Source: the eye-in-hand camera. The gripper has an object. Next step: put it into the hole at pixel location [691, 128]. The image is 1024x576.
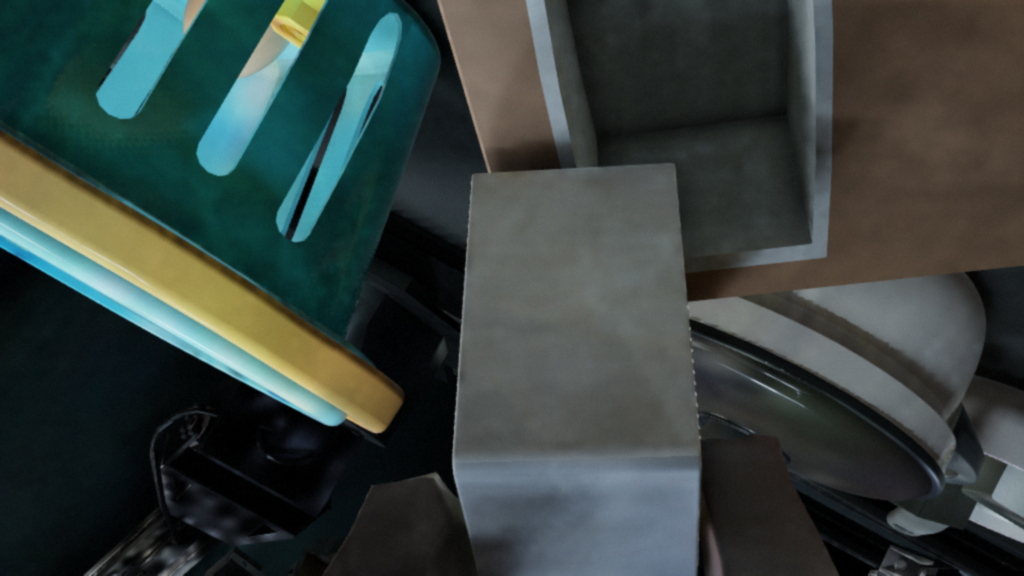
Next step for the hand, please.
Roll the object 5° counterclockwise, as seen from its back end. Move the object 0.0130 m right and 0.0197 m toward the camera. Then slide it straight in.

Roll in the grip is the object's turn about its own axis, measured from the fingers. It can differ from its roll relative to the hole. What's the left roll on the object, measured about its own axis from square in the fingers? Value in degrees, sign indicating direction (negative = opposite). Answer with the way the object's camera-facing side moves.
1

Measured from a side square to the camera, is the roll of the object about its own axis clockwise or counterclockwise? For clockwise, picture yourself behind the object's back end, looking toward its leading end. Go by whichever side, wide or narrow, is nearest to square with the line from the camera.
Counterclockwise
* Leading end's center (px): (582, 277)
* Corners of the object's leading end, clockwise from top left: (471, 166), (674, 155), (673, 369), (508, 375)
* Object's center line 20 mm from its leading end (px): (584, 420)
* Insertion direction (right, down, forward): [0.02, -0.77, 0.64]
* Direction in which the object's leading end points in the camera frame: [0.03, -0.76, 0.65]
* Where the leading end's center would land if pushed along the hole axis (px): (581, 260)
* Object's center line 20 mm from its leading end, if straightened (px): (585, 420)
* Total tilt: 1°
